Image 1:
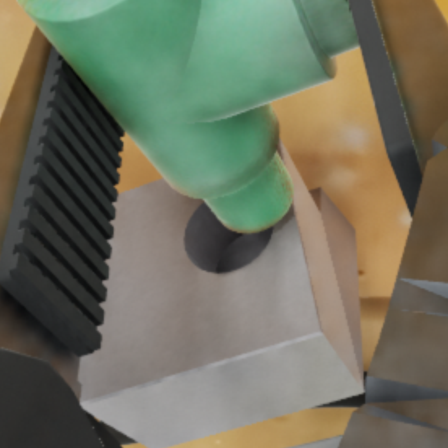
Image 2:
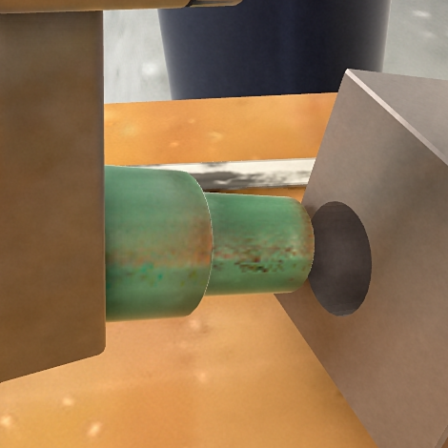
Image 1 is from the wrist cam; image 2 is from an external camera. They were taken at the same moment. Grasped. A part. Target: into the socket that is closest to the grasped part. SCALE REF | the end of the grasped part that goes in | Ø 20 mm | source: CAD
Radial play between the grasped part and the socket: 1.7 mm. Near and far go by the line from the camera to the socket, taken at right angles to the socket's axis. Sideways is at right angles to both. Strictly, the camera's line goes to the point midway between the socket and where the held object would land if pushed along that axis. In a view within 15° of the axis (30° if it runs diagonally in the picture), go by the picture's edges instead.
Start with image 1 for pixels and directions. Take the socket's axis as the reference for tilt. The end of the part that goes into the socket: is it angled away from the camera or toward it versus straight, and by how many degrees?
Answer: Away from the camera, 4°

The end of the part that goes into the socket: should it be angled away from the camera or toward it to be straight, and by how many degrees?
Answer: Toward the camera, 4°

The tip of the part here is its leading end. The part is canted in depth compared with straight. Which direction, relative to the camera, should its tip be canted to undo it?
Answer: Toward the camera

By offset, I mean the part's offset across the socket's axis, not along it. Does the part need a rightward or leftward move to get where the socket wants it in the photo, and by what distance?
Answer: Leftward, 9.7 mm

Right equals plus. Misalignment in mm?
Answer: 9.7 mm
